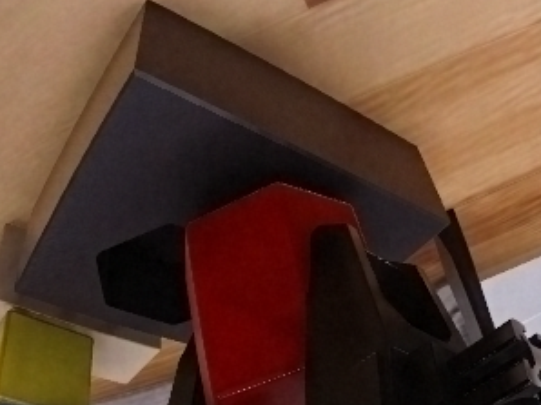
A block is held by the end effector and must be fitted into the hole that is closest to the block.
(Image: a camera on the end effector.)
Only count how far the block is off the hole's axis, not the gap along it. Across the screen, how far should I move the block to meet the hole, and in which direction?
24 mm to the left
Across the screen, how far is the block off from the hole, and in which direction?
24 mm to the right
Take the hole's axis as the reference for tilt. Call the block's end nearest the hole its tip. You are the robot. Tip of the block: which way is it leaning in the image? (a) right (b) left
b
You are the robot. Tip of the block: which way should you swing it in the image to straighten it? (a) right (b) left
a
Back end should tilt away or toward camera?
toward
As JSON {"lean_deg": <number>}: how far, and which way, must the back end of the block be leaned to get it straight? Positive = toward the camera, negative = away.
{"lean_deg": 6}
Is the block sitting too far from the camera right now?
No
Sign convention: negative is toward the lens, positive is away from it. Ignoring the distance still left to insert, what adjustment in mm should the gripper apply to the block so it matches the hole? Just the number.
22
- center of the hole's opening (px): (172, 280)
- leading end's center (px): (266, 241)
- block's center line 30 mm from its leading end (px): (298, 358)
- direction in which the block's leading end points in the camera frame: [-0.24, -0.74, 0.63]
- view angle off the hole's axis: 53 deg
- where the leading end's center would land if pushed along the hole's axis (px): (263, 219)
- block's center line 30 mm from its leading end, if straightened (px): (282, 354)
